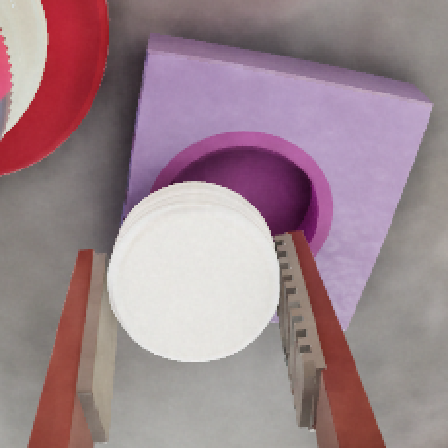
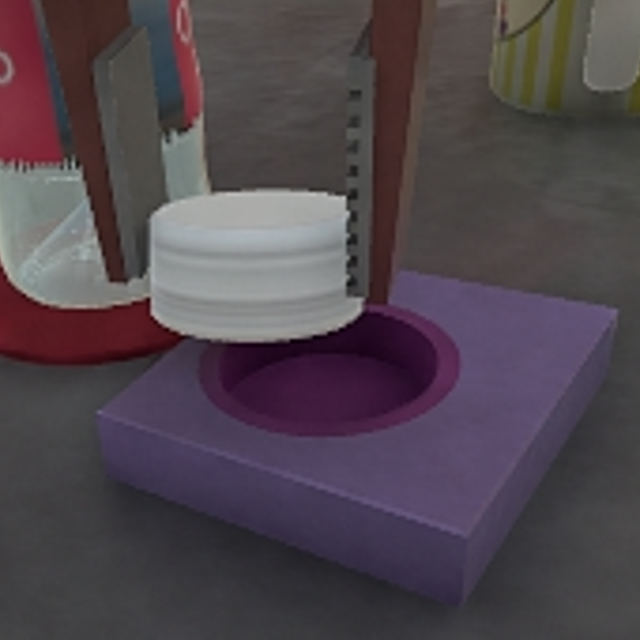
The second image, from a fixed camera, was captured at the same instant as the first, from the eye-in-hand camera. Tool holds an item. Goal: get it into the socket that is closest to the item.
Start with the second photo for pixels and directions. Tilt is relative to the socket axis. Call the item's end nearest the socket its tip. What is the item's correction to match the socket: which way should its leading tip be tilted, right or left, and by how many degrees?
Right, 3 degrees
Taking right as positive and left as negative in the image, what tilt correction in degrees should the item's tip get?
3°
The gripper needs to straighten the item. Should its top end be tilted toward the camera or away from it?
toward
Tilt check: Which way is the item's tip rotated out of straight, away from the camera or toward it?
The tip is rotated 12° toward the camera.
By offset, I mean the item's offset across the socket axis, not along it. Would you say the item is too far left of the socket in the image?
Yes
